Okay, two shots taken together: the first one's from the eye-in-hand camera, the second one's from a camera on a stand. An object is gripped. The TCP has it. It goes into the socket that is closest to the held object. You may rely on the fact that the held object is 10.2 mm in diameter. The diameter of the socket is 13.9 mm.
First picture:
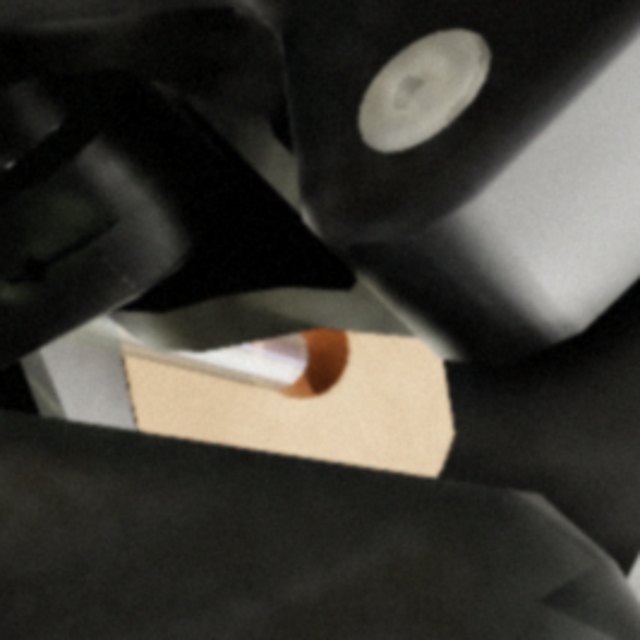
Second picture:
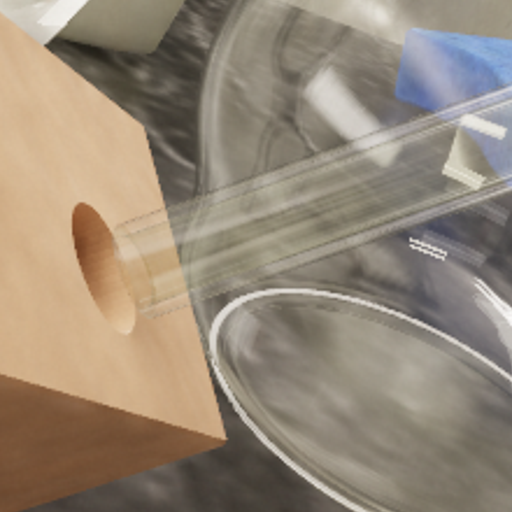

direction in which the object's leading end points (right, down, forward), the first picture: [0.37, 0.09, 0.93]
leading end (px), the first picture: [273, 354]
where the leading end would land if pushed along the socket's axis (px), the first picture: [276, 355]
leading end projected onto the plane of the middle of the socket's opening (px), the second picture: [119, 277]
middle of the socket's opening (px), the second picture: [104, 268]
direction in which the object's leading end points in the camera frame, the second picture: [-0.92, 0.30, 0.23]
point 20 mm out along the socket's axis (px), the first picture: [265, 340]
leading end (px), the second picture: [133, 272]
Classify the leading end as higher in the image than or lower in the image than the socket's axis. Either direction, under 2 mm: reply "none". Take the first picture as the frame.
none
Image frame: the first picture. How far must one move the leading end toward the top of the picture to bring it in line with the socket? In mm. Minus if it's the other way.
0.5
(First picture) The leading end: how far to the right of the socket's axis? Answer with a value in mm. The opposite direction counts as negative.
-3.6
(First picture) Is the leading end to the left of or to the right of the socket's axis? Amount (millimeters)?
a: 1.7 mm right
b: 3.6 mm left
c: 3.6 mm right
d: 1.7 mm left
b
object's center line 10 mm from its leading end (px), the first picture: [255, 349]
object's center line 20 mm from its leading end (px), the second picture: [314, 208]
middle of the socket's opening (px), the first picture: [301, 350]
